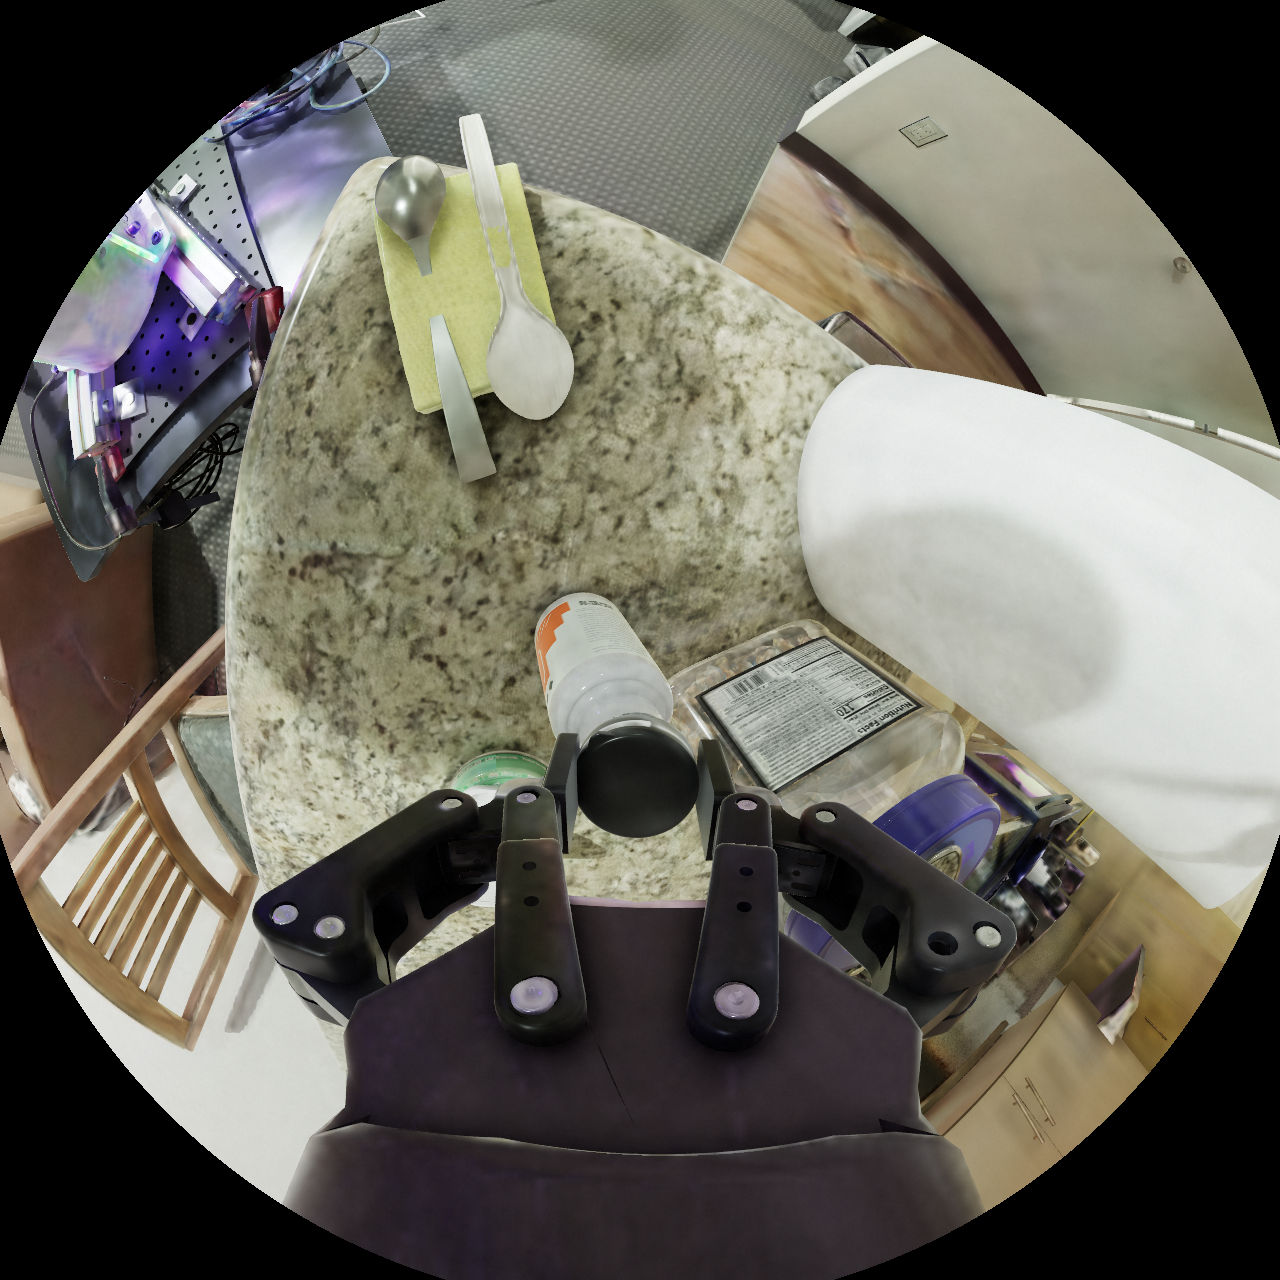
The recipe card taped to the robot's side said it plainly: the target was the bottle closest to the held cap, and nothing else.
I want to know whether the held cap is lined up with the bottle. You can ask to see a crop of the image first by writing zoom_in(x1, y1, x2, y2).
zoom_in(530, 660, 710, 840)
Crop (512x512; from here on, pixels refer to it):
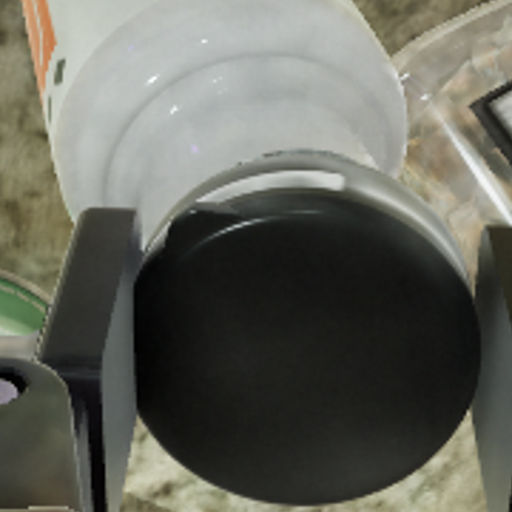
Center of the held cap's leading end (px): (302, 308)
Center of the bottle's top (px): (281, 255)
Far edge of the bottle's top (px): (317, 338)
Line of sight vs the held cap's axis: 28°
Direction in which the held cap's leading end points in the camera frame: [0.02, -0.20, 0.98]
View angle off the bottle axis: 41°
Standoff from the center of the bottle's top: 9.8 mm
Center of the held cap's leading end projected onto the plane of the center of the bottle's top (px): (281, 259)

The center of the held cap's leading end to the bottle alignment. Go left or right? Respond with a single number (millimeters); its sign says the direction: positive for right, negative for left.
0.2

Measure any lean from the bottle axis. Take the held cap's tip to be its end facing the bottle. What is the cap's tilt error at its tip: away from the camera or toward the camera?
The tip is off by 18° away from the camera.

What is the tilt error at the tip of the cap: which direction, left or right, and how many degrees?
Right, 12°

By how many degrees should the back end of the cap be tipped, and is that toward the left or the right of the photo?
12°, toward the right.
